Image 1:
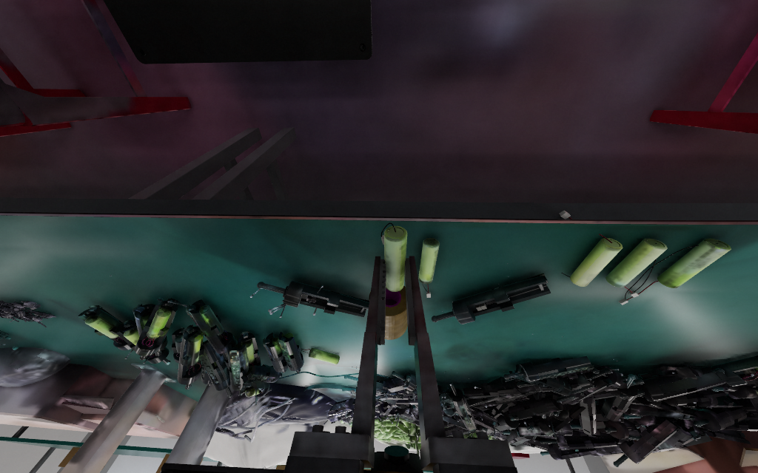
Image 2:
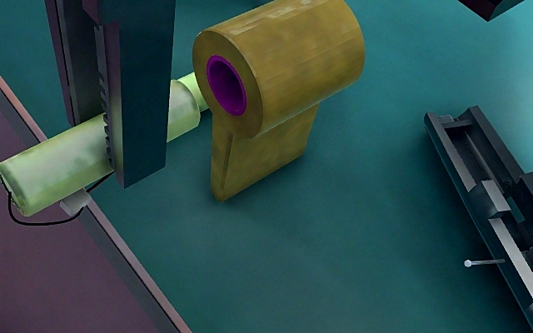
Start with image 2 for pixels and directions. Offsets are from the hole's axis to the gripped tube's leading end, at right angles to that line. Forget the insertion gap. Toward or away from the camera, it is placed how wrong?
Too far away from the camera
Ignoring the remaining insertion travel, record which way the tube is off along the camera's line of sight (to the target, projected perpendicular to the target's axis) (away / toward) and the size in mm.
Away, 4.9 mm
